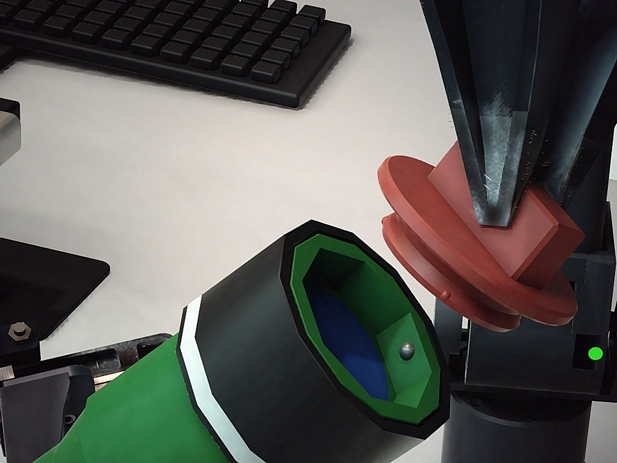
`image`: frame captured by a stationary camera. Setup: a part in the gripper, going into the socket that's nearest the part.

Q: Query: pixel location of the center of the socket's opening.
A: (368, 327)

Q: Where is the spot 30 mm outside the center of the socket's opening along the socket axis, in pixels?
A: (459, 264)

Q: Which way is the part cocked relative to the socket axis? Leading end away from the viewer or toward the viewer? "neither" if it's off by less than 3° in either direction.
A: toward

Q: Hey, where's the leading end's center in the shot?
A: (447, 276)

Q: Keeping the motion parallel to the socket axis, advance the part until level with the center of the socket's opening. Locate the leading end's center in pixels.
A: (369, 330)

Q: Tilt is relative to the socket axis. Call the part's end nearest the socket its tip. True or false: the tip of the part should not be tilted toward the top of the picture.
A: False

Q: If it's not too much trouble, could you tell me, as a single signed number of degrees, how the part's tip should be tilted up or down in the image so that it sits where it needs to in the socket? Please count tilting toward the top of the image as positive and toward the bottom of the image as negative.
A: +16°

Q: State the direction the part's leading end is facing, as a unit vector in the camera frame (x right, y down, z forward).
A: [-0.59, 0.75, 0.29]

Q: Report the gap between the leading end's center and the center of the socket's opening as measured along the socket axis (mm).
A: 25.6
